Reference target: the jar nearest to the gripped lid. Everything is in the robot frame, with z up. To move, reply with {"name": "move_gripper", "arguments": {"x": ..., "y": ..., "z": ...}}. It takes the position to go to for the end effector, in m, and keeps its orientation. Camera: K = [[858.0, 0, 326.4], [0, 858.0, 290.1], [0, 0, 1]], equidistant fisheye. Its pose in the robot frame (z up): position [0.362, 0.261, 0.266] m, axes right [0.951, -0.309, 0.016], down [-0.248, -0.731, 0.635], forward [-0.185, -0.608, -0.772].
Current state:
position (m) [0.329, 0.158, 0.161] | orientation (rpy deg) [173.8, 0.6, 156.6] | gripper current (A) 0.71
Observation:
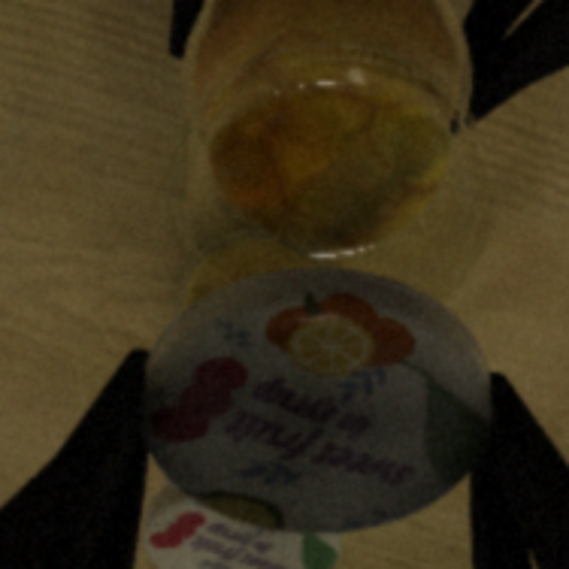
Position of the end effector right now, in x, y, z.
[0.329, 0.158, 0.161]

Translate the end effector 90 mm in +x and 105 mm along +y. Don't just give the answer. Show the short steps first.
Now at [0.329, 0.158, 0.161]
Move by [0.090, 0.105, 0.000]
x: 0.329 + 0.090 = 0.419
y: 0.158 + 0.105 = 0.263
z: 0.161 + 0.000 = 0.161
=> {"name": "move_gripper", "arguments": {"x": 0.419, "y": 0.263, "z": 0.161}}
